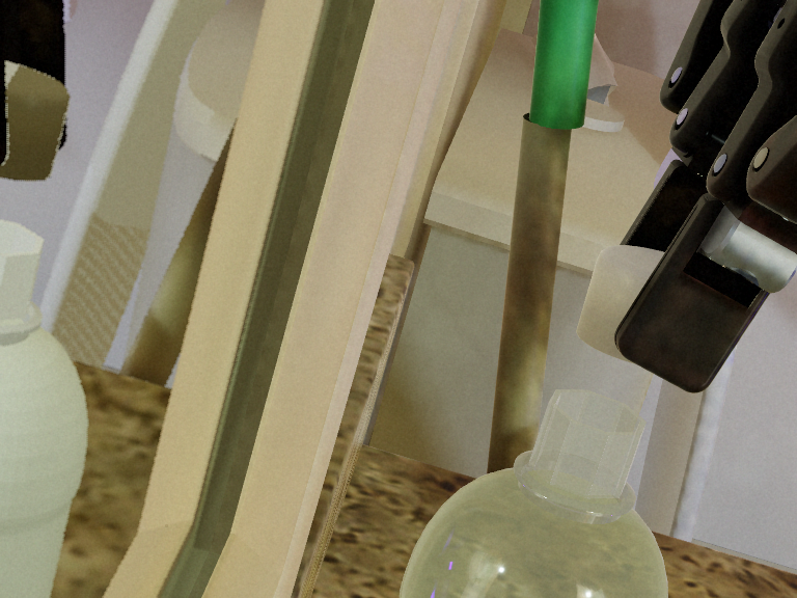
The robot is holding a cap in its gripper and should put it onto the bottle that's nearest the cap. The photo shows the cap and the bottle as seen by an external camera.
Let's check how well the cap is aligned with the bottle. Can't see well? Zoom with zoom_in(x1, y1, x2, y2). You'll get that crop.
zoom_in(480, 250, 730, 500)
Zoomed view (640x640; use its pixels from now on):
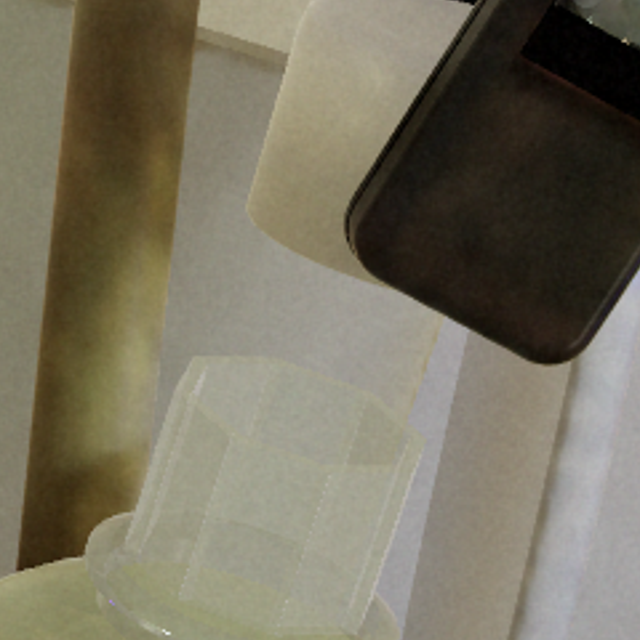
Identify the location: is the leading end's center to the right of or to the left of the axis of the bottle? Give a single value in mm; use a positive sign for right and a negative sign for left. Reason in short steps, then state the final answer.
Leading end at [408, 250], bottle at [301, 413]
Gap along the axis ≈ 18.4 mm
Pushed straight on, it lands at [342, 444]
Its miss has a component of 48.7 px right
Scale that way ≈ 11.86 px/mm
Offset = 48.7 / 11.86 = 4.1 mm
So: 4.1
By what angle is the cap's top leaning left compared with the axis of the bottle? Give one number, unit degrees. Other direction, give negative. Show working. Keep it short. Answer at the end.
Leading end at [408, 250]
10 mm back along its center line: [439, 138]
If it were straight, that would be at [444, 142]
The difference has a component of 6.5 px left
At about 12.16 px/mm, that's 6.5 / 12.16 = 0.5 mm
Its top leans asin(0.5 / 10) = 3° that way, so its leading end points right
So: 3
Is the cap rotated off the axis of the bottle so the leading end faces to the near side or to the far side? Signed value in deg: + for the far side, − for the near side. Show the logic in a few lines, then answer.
If it were straight, the cap would be seen about 71° from end-on
It's seen about 75° from end-on
Its top leans 75 - 71 = 4° to the far side, so its leading end points to the near side
So: -4
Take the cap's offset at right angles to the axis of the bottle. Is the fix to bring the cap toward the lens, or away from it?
Away from the lens, 3.7 mm.
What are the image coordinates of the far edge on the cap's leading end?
[421, 211]
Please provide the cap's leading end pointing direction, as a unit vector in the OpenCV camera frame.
[-0.23, 0.94, 0.26]
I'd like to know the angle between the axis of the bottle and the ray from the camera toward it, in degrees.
69°
